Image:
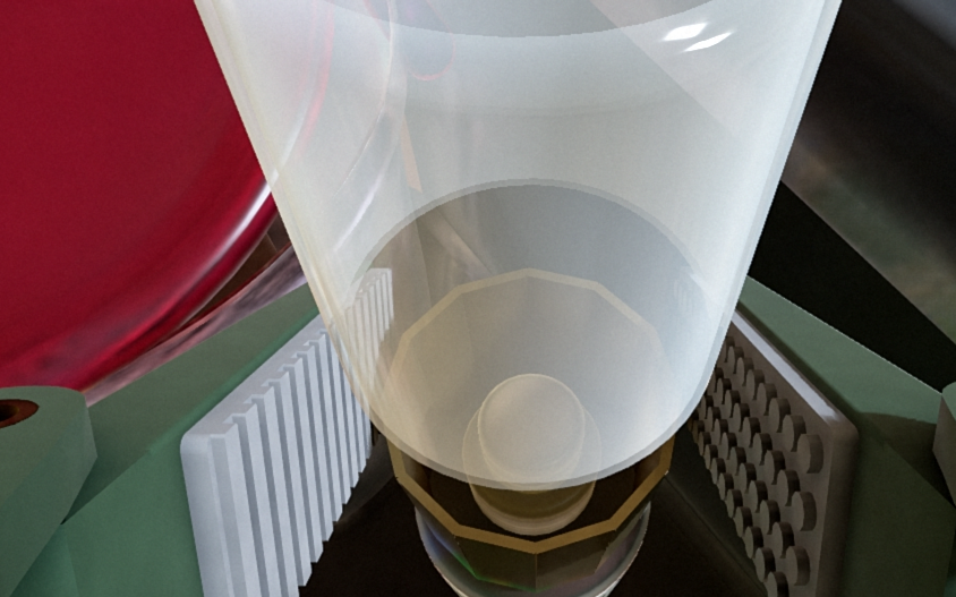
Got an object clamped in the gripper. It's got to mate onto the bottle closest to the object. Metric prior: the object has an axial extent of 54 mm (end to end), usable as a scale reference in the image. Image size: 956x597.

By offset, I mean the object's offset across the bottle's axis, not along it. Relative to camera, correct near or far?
Near
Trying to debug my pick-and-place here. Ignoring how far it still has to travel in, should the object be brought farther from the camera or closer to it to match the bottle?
Closer
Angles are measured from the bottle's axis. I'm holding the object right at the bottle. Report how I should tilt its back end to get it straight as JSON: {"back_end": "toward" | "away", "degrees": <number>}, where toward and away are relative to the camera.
{"back_end": "toward", "degrees": 8}
